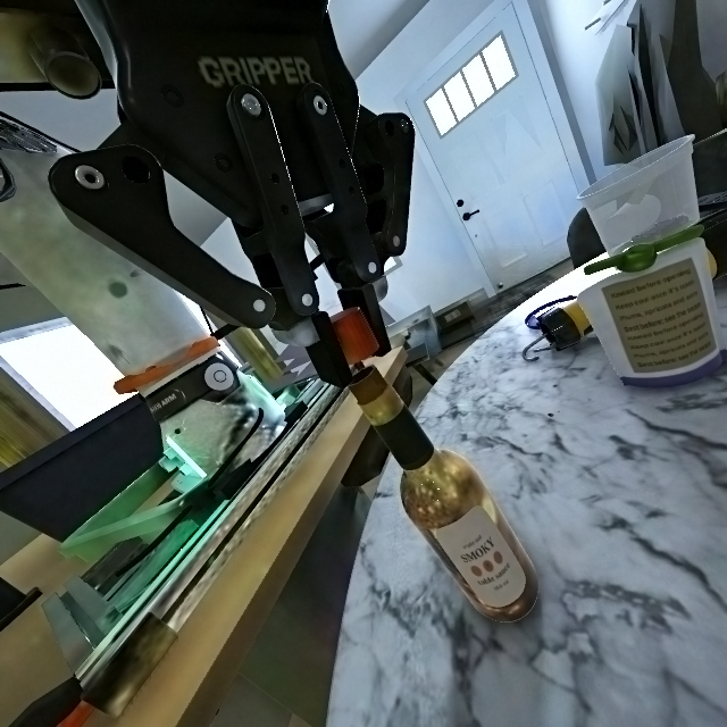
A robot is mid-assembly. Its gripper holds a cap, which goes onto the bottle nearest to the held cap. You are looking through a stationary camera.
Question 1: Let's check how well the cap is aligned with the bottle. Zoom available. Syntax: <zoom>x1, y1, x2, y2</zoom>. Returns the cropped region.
<zoom>290, 290, 420, 420</zoom>
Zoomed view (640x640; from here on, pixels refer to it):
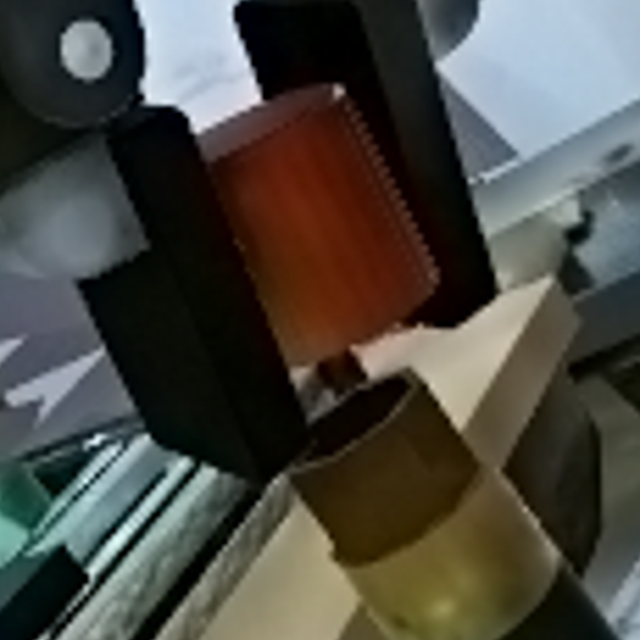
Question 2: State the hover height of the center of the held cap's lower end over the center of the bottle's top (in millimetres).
11
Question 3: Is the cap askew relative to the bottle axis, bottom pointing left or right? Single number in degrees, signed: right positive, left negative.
-9
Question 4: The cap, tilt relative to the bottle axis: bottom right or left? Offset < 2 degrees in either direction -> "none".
left
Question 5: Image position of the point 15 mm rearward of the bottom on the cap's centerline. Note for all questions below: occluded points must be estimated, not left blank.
[271, 186]
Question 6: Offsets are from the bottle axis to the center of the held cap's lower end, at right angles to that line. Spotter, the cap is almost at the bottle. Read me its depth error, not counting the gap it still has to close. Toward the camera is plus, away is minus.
+4 mm
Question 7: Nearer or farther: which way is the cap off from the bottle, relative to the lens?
Nearer
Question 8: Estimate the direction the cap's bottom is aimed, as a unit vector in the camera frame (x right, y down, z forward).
[0.38, 0.86, 0.33]
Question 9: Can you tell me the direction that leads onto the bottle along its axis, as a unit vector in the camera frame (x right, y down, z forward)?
[0.54, 0.80, 0.26]
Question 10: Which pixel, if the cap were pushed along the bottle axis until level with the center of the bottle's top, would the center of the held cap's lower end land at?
[389, 405]
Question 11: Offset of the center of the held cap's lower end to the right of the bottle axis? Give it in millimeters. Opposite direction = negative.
5
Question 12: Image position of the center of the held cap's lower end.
[331, 319]
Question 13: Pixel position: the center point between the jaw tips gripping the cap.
[326, 373]
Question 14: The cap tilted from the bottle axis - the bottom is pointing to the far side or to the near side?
far side
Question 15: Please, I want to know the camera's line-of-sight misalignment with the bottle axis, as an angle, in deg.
74
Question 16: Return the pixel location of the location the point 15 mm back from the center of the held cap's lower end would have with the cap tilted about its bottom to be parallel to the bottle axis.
[248, 197]
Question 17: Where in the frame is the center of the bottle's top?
[347, 420]
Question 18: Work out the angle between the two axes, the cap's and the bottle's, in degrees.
11
